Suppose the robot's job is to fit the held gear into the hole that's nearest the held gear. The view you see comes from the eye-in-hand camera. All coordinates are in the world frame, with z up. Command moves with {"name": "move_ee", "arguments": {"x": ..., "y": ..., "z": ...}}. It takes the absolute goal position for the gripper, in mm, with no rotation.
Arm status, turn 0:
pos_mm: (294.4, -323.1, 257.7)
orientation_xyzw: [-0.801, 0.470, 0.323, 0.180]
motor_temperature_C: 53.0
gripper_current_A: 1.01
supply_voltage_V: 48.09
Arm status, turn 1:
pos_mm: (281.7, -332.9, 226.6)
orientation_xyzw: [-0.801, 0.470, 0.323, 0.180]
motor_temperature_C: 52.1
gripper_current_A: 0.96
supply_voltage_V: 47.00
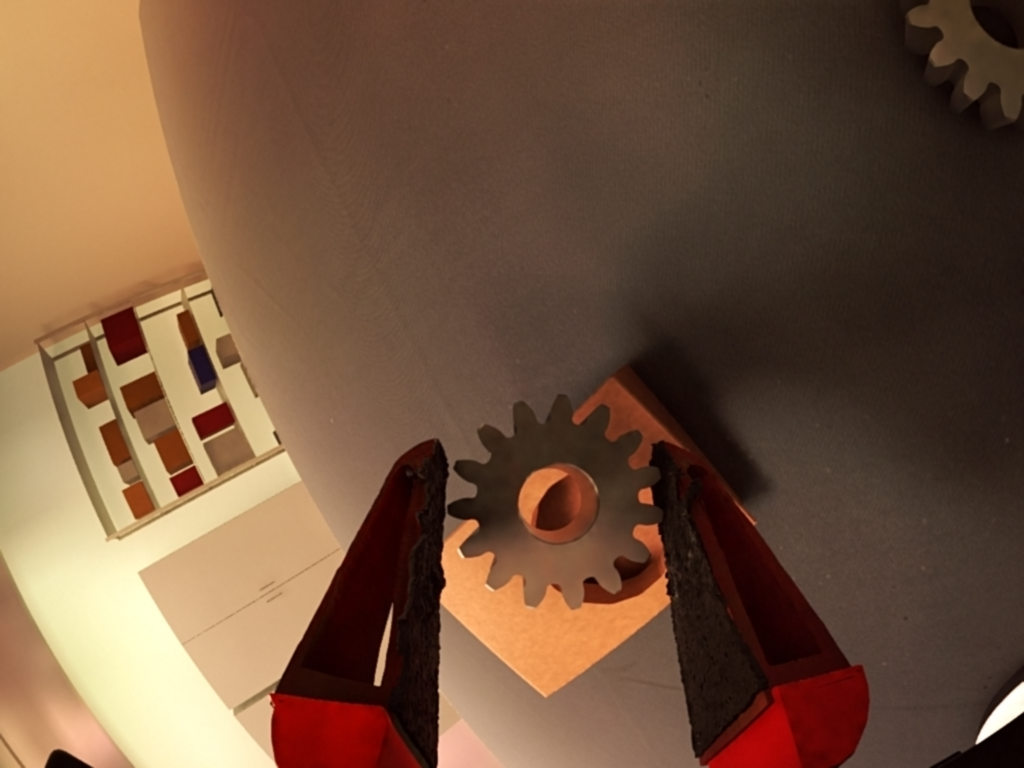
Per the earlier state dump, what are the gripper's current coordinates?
(281.7, -332.9, 226.6)
